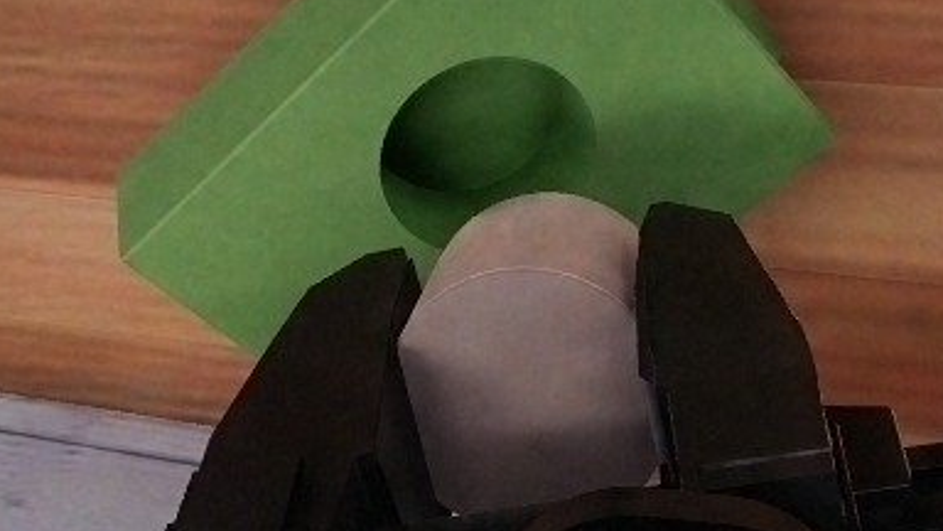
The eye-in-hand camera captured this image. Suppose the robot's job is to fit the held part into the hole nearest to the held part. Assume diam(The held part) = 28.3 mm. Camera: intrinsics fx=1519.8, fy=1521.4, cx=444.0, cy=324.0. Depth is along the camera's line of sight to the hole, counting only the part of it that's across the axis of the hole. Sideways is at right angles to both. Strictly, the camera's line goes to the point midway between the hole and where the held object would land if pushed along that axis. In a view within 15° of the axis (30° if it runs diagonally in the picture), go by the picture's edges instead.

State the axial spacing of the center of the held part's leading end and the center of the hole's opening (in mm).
32.1 mm
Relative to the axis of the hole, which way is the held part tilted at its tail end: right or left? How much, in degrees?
Left, 12 degrees
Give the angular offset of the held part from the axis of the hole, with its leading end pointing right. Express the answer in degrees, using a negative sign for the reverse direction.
12
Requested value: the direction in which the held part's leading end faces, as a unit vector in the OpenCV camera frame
[0.14, -0.33, 0.93]
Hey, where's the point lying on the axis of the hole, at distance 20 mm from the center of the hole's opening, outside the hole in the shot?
(525, 237)
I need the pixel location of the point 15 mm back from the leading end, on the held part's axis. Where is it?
(539, 355)
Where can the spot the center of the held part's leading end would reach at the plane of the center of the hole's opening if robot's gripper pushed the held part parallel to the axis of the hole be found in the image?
(489, 176)
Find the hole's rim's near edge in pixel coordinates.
(447, 68)
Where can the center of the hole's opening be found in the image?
(489, 159)
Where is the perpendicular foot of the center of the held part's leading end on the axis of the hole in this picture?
(550, 292)
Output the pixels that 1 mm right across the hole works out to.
7.6
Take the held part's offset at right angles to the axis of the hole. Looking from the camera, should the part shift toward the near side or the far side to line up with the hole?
Near side
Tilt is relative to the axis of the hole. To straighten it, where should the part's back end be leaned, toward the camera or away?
It should be leaned away from the camera.
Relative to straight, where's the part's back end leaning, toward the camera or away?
It's leaning toward the camera.
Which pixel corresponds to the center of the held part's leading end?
(550, 310)
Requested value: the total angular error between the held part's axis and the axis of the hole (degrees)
25 degrees
